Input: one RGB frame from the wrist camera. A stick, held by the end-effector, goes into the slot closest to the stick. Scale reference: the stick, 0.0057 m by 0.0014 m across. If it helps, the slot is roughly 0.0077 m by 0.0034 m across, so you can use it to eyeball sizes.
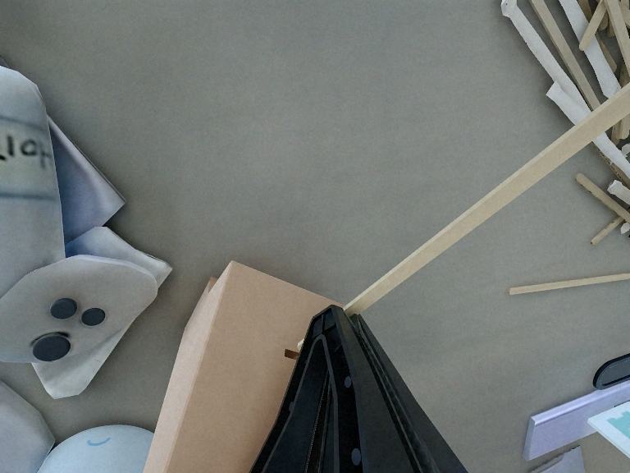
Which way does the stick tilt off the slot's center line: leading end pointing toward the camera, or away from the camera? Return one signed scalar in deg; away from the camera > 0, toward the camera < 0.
-10
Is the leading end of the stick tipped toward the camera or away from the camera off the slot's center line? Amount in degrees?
Toward, 10°
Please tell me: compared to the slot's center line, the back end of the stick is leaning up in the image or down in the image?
Up
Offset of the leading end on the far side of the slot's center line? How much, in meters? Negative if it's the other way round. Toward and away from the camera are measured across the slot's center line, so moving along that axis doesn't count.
-0.0030
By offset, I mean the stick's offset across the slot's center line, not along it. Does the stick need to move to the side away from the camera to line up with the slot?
Yes
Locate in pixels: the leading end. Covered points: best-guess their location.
(300, 349)
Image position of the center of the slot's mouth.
(292, 354)
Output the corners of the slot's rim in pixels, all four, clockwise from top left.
(285, 348), (300, 353), (299, 361), (284, 356)
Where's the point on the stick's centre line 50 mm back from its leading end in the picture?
(393, 278)
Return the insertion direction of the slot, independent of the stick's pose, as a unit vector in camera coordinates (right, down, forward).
[-0.54, 0.56, 0.62]
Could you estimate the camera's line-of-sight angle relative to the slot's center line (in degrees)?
34°
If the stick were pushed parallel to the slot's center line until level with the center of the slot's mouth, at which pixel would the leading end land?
(287, 357)
